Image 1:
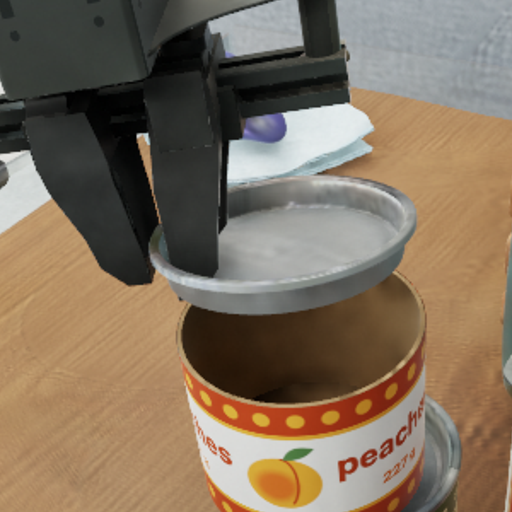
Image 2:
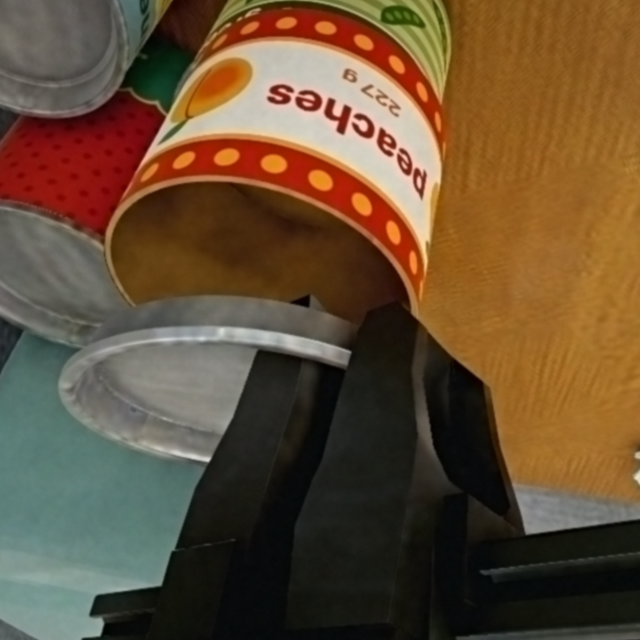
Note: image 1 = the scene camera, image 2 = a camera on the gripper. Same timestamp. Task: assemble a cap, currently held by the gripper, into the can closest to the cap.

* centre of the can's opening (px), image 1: [298, 321]
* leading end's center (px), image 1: [283, 258]
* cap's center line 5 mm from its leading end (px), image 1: [281, 239]
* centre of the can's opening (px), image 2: [260, 295]
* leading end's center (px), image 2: [253, 375]
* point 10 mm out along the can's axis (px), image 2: [247, 334]
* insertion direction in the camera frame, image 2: [0.18, -0.78, 0.60]
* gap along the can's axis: 0.0185 m
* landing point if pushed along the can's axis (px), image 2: [278, 300]
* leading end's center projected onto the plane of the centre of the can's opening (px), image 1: [290, 315]

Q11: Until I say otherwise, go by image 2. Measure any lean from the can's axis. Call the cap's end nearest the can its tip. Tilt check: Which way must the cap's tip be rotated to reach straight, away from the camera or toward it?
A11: The tip must be rotated 4.7° away from the camera.

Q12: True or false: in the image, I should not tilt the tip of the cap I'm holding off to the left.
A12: True

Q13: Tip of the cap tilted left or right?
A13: Left

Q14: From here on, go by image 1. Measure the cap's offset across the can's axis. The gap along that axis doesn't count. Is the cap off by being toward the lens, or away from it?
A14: Away from the lens, 3.2 mm.

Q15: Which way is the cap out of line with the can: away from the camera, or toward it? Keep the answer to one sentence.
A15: It is out of line away from the camera.

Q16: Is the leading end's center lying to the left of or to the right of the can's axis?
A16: left

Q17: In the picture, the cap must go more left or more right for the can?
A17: More right
